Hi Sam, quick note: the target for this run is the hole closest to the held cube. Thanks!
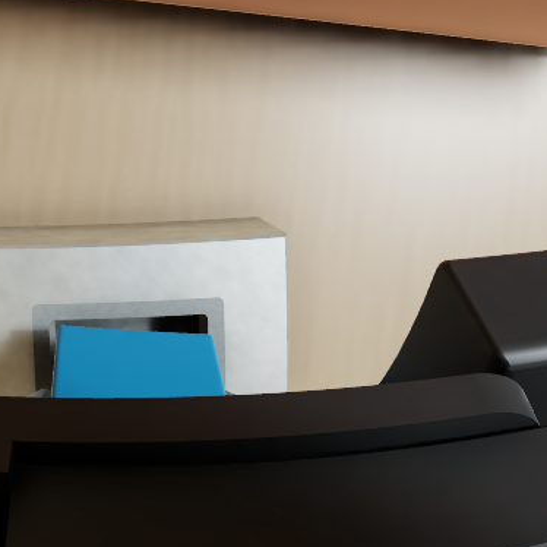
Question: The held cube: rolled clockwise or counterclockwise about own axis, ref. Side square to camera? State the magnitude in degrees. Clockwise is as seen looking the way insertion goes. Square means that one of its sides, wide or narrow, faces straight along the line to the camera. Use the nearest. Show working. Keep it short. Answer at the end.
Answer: Across its leading end, its midline runs from [53, 384] to [202, 393]
Square to the camera, that would run from [53, 392] to [203, 385]
So it's rolled about 8° clockwise
Answer: 8° clockwise
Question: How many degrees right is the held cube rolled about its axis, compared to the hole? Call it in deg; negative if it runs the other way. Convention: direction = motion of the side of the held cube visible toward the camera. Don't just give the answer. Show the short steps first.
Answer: Across its leading end, its midline runs from [53, 384] to [202, 393]
Matched to the hole, that would run from [53, 391] to [203, 386]
So it's rolled about 7° right
Answer: 7
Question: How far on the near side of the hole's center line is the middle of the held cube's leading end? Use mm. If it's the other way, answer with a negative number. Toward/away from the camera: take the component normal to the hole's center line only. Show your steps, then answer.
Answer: Leading end at [128, 390], hole at [131, 391]
Gap along the axis ≈ 8.3 mm
Pushed straight in, it lands at [127, 378]
Its miss has a component of 13.5 px to the near side
Scale that way ≈ 4.45 px/mm
Offset = 13.5 / 4.45 = 3.0 mm
Answer: 3.0
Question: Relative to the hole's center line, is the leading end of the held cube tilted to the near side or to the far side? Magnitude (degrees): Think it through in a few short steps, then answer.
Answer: If it were straight, the held cube would be seen about 18° from end-on
It's seen about 35° from end-on
Its tail end leans 35 - 18 = 17° to the far side, so its leading end points to the near side
Answer: 17° to the near side
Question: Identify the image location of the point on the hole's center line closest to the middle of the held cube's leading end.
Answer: [132, 403]
